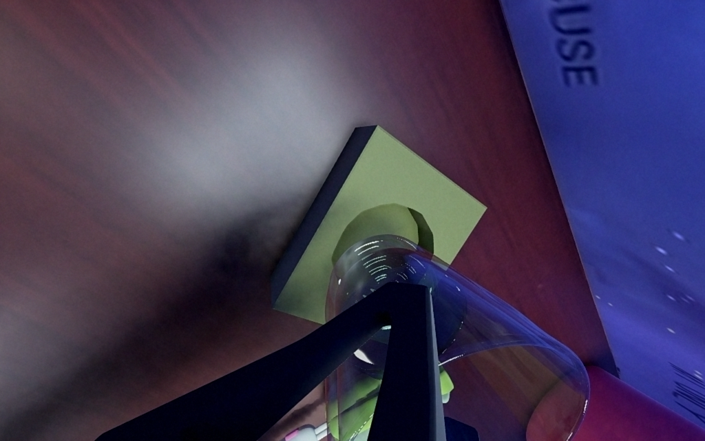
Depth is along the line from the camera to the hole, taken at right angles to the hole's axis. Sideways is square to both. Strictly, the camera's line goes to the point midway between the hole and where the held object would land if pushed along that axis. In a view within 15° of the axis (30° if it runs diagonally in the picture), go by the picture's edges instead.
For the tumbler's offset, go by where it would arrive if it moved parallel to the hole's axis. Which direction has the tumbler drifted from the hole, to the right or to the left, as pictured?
It has drifted to the left.

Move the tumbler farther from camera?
No

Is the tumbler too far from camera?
Yes

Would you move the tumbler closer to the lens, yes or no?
Yes

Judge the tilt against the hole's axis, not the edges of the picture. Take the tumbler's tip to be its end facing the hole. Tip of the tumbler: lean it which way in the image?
Left

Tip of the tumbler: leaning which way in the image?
Right

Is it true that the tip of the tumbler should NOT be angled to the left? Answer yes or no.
no
